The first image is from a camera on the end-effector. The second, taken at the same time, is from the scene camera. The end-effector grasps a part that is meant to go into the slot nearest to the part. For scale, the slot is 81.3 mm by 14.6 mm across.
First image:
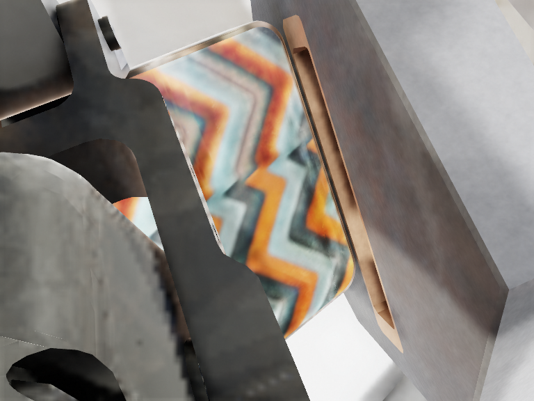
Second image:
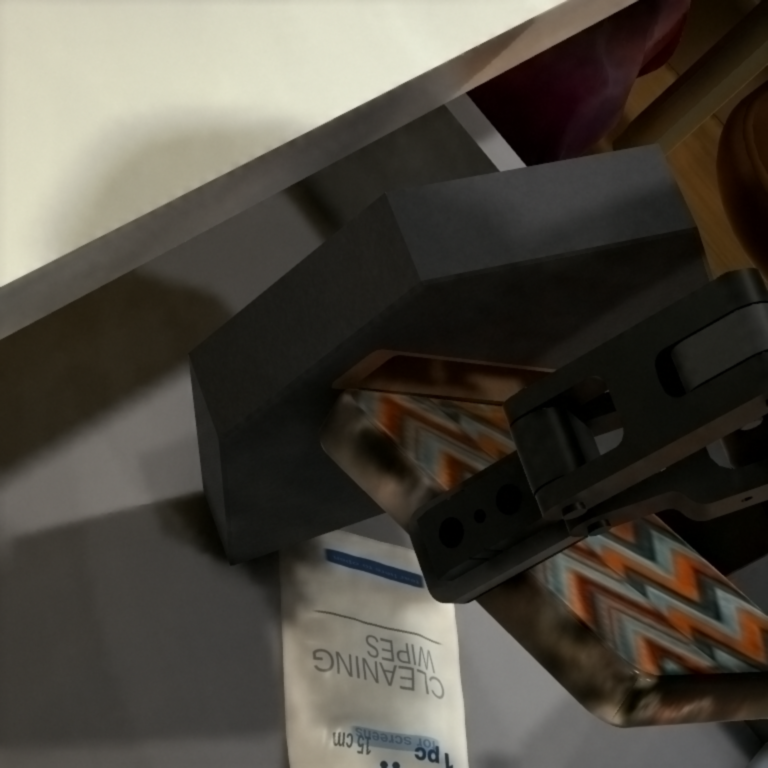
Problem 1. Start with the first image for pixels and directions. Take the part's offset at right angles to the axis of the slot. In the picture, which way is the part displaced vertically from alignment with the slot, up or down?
Up

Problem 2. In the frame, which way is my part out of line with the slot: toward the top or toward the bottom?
top

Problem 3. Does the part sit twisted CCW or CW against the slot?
It sits twisted 2° CW.

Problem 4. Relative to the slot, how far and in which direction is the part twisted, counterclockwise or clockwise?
It's twisted 2° clockwise.

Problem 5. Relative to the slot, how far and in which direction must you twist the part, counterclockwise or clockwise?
Twist it 2° counterclockwise.

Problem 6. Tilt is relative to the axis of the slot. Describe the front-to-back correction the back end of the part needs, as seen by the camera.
Leaning away from the camera

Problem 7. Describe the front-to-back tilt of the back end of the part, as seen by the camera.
Leaning toward the camera

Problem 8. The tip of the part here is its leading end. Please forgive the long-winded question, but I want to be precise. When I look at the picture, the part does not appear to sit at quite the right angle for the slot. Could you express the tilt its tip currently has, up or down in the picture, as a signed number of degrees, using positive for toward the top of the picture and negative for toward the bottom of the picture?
+9°

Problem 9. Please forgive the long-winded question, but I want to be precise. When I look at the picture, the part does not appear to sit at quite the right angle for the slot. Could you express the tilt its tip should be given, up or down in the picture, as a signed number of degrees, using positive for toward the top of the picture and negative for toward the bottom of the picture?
-9°

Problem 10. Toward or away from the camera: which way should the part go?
Toward the camera

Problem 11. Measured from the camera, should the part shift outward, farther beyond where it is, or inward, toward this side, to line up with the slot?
Inward

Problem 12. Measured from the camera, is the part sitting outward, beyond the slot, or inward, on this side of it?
Outward
